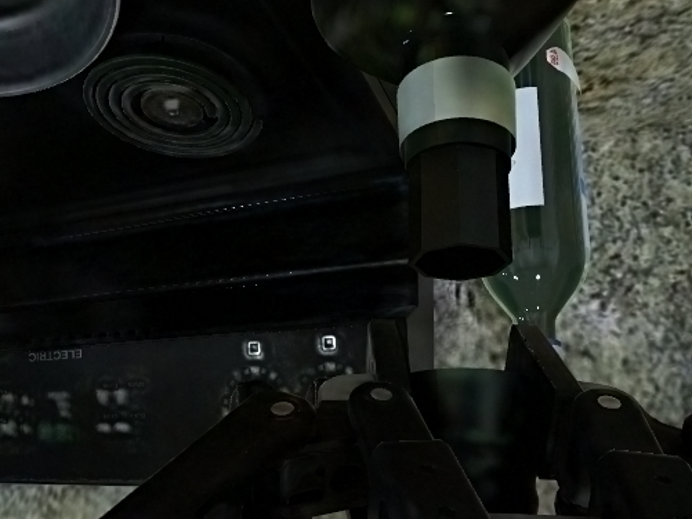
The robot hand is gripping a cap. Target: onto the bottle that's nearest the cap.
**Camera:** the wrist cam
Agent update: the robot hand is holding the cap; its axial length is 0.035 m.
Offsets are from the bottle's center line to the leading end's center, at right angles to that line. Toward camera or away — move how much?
2 mm away from the camera.
